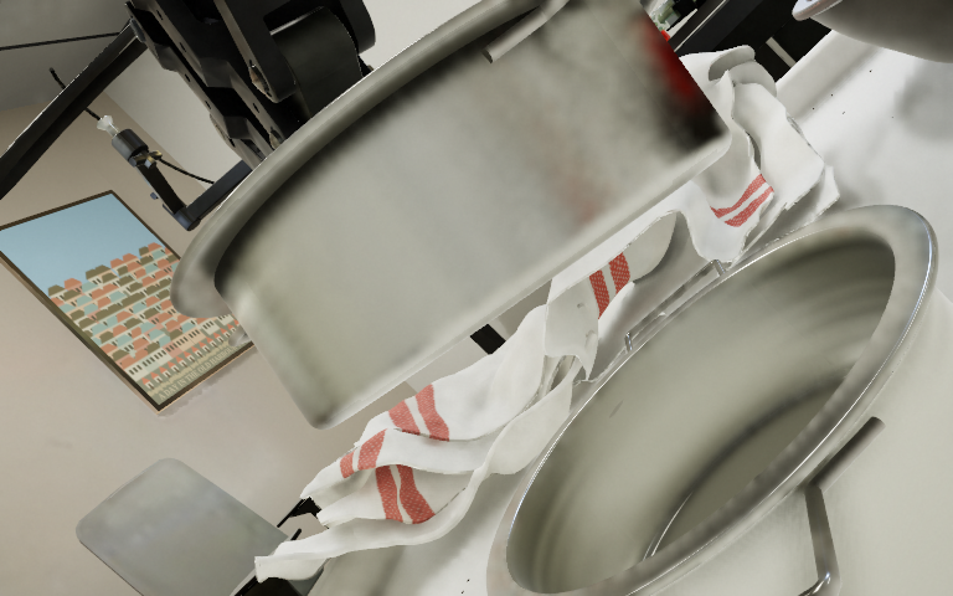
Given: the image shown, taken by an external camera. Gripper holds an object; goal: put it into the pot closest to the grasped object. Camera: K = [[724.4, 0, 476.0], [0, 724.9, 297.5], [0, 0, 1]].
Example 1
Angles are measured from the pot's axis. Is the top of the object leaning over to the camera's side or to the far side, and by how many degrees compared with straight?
To the far side, 4 degrees.
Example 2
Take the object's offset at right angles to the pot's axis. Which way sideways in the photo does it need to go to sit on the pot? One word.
right
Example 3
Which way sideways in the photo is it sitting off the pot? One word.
left
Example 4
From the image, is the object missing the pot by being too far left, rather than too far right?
Yes
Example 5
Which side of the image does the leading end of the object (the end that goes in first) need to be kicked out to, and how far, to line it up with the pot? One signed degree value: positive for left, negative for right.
-10°
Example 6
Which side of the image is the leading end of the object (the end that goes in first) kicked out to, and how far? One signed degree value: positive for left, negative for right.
10°
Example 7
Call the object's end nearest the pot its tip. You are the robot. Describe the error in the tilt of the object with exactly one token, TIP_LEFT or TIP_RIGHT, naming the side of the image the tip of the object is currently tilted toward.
TIP_LEFT
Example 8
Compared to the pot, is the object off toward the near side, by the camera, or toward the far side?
Toward the near side, 4 mm.
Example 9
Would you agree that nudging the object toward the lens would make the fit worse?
Yes
